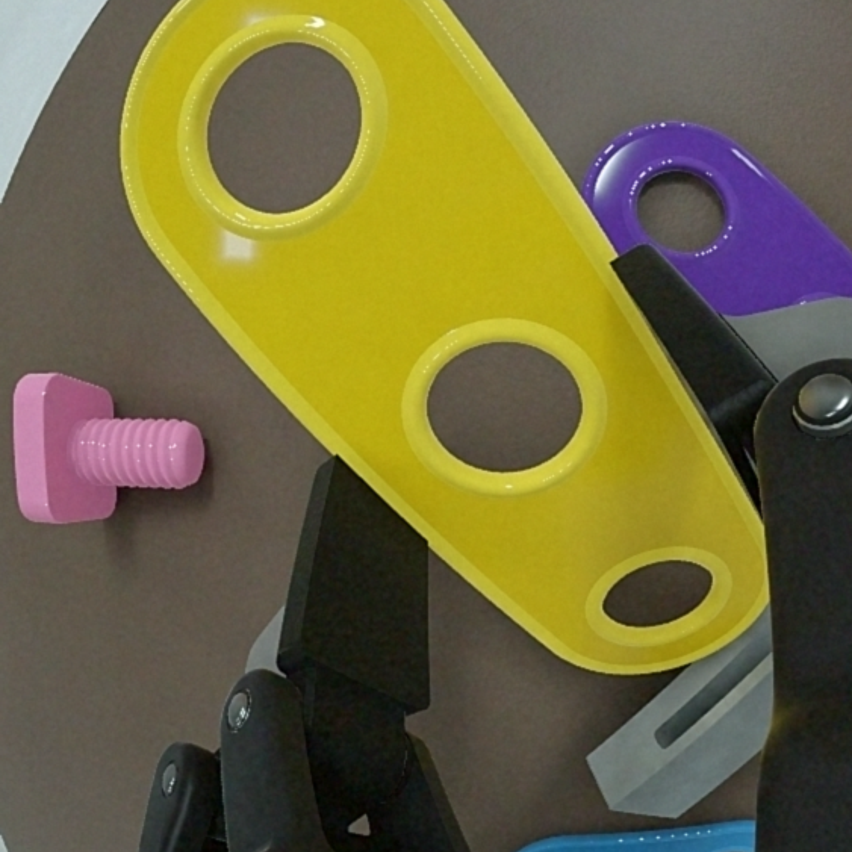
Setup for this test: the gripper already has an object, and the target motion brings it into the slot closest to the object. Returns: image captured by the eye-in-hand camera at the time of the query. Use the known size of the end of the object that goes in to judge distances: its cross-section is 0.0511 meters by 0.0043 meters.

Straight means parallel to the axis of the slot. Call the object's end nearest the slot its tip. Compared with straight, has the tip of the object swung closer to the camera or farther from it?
farther
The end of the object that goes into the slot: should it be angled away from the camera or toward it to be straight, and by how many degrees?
Toward the camera, 4°
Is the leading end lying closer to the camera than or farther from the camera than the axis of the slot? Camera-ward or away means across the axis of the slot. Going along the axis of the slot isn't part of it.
Farther
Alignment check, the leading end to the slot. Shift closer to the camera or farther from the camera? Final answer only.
Closer
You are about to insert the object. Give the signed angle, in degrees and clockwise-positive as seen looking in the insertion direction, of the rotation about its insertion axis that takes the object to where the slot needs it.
-15°
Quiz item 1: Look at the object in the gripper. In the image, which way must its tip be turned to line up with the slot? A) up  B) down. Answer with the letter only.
A
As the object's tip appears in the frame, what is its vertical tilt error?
Tip tilted down
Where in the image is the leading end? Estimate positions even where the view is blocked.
[705, 650]
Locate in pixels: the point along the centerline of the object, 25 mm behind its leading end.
[660, 599]
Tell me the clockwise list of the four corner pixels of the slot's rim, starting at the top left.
[651, 733], [809, 580], [825, 595], [662, 752]
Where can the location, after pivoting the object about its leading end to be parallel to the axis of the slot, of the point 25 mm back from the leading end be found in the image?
[643, 614]
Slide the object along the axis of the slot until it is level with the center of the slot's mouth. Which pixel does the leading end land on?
[711, 654]
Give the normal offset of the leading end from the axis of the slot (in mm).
9
